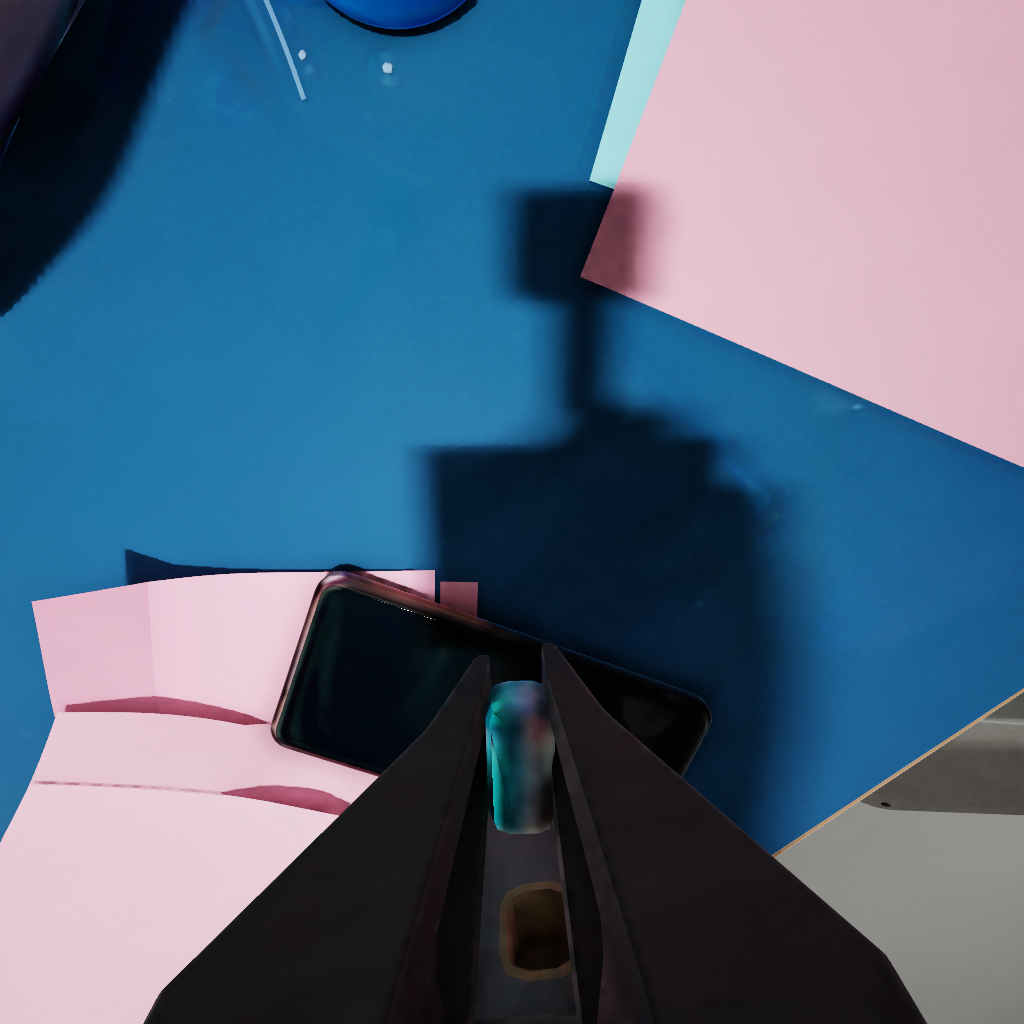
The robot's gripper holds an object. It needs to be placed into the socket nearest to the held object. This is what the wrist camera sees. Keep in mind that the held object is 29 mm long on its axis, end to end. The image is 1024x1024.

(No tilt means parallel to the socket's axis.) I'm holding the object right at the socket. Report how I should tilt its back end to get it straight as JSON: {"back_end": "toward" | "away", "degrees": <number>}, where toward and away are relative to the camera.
{"back_end": "toward", "degrees": 7}
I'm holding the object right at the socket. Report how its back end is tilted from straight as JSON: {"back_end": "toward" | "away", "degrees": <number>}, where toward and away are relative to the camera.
{"back_end": "away", "degrees": 7}
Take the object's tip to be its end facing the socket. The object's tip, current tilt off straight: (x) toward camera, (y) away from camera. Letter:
x
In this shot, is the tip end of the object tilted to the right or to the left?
It's tilted to the left.
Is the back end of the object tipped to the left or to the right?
right
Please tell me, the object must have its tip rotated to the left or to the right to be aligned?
To the right.
